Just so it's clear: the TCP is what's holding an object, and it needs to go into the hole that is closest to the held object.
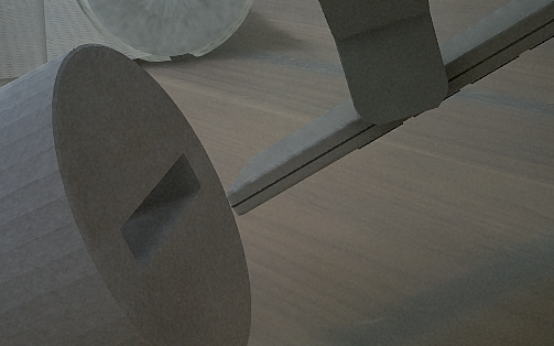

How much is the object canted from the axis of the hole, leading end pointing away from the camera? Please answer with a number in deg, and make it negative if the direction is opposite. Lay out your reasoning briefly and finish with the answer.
If it were straight, the object would be seen about 71° from end-on
It's seen about 78° from end-on
Its rear end leans 78 - 71 = 7° away from the camera, so its leading end points towards the camera
=> -7
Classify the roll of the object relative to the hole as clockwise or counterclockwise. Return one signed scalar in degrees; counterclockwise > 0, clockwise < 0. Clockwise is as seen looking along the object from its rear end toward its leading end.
-6
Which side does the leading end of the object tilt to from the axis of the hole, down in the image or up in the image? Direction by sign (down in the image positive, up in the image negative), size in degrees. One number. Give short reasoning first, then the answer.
Leading end at (241, 186)
50 mm back along its center line: (429, 78)
If it were straight, that would be at (438, 101)
The difference has a component of 24.8 px up in the image
At about 4.49 px/mm, that's 24.8 / 4.49 = 5.5 mm
Its rear end leans asin(5.5 / 50) = 6° that way, so its leading end points down in the image
=> +6
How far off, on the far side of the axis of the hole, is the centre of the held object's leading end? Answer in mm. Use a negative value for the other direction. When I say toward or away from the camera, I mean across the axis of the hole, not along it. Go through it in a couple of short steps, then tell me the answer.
Leading end at (241, 186), hole at (165, 206)
Gap along the axis ≈ 24.7 mm
Pushed straight in, it lands at (155, 223)
Its miss has a component of 15.8 px towards the camera
Scale that way ≈ 1.63 px/mm
Offset = 15.8 / 1.63 = 9.7 mm
=> -9.7
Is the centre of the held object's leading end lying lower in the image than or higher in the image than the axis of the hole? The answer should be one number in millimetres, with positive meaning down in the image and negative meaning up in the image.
+3.1
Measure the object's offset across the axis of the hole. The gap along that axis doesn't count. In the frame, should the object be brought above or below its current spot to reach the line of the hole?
Above
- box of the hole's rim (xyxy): [118, 152, 202, 271]
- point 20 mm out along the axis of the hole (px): (232, 176)
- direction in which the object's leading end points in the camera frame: [-0.84, 0.48, 0.26]
